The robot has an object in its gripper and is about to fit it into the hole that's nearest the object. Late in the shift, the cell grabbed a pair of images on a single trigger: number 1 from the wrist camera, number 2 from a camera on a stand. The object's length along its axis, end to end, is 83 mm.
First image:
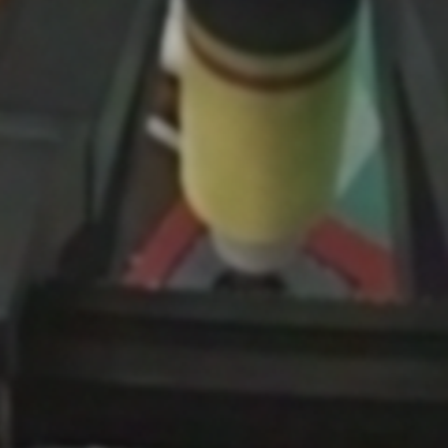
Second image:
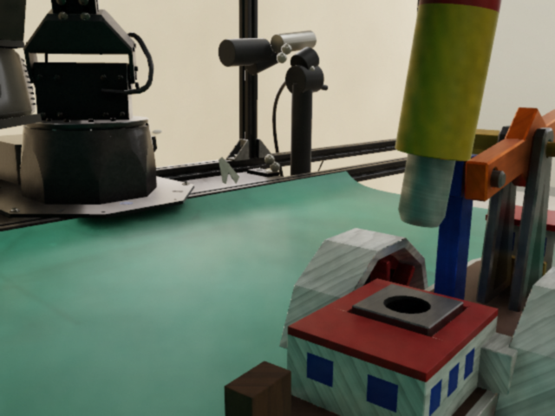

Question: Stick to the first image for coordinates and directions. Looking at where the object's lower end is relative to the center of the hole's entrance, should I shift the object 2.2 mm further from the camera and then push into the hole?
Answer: No. That move goes the wrong way. Swing the object's upper end 6° nearer to the camera, pivoting on its leading end. Move the object 2.2 mm nearer to the camera. Then push it straight in.
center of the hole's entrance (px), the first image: x=250, y=305
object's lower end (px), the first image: x=258, y=239
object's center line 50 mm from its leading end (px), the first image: x=267, y=68
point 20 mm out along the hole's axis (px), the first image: x=254, y=267
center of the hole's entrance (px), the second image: x=406, y=304
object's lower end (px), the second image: x=419, y=222
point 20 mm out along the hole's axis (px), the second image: x=410, y=243
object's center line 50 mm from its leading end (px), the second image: x=450, y=53
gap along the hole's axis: 27.0 mm
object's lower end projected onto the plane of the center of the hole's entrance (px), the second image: x=414, y=305
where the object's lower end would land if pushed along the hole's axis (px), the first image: x=252, y=293
